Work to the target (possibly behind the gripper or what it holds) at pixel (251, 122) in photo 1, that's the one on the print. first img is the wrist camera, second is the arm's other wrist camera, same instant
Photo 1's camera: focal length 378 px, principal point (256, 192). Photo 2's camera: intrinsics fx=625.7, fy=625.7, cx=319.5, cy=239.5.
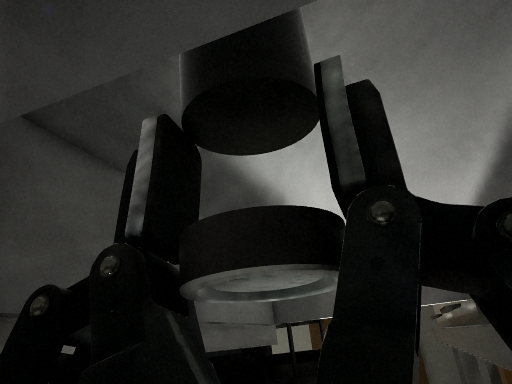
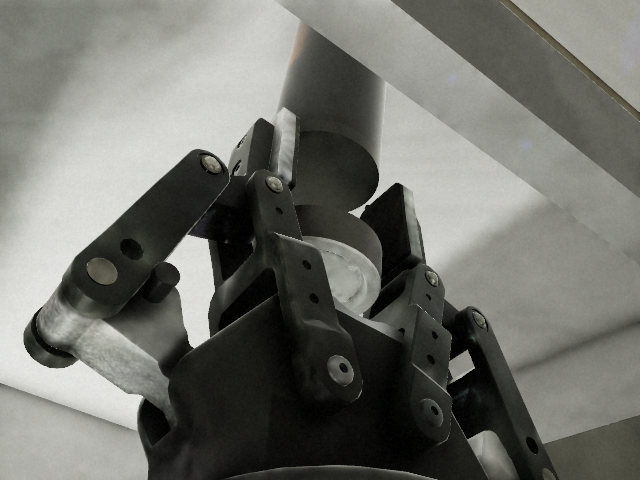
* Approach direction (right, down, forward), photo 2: [0.11, -0.77, 0.63]
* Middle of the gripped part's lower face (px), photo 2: (316, 251)
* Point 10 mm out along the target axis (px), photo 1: (255, 153)
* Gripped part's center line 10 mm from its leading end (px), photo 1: (266, 276)
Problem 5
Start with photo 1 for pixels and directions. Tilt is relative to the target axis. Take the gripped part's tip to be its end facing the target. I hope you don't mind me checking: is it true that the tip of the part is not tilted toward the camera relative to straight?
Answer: Yes
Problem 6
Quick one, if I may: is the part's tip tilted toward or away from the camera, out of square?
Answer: Away
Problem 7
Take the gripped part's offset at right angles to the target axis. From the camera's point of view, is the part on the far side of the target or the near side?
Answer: The near side
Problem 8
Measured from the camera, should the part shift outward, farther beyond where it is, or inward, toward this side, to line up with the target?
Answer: Outward
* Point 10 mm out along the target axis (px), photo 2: (317, 196)
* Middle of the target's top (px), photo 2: (320, 175)
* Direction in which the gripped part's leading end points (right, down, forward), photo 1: [-0.08, -0.91, 0.41]
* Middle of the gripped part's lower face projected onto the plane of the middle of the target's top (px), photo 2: (327, 171)
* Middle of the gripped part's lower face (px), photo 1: (262, 236)
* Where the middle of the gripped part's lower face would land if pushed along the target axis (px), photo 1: (249, 116)
